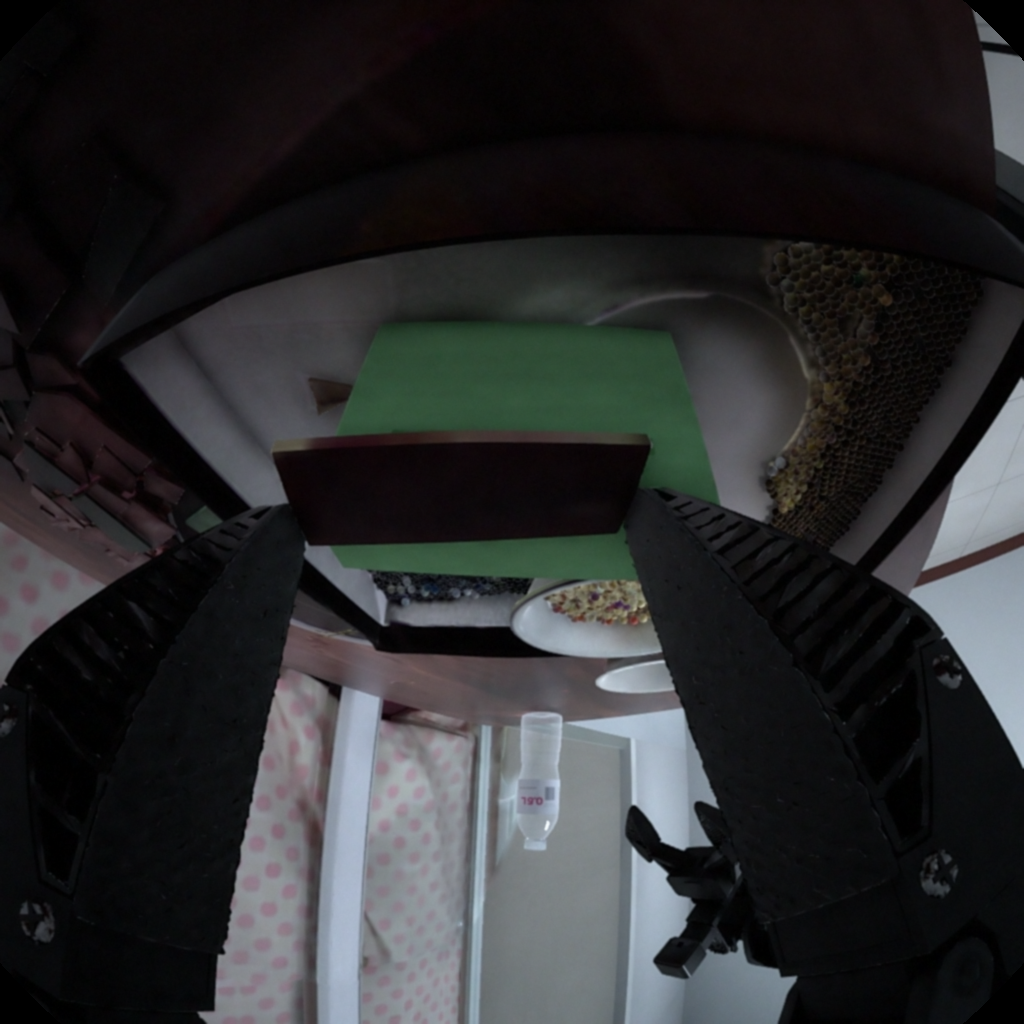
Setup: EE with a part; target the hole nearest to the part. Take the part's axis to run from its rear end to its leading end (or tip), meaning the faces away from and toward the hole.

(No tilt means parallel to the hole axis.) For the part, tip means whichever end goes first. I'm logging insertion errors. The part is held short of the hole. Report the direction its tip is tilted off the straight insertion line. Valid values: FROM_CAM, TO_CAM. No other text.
TO_CAM
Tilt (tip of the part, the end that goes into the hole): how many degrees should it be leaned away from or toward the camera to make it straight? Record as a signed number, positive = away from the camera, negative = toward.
7°
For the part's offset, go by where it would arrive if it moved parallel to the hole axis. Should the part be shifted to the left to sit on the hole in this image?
No
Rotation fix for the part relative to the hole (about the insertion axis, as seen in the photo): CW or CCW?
CW
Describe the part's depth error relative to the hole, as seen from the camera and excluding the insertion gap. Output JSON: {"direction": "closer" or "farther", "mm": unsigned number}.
{"direction": "closer", "mm": 28.8}
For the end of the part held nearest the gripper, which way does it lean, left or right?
right
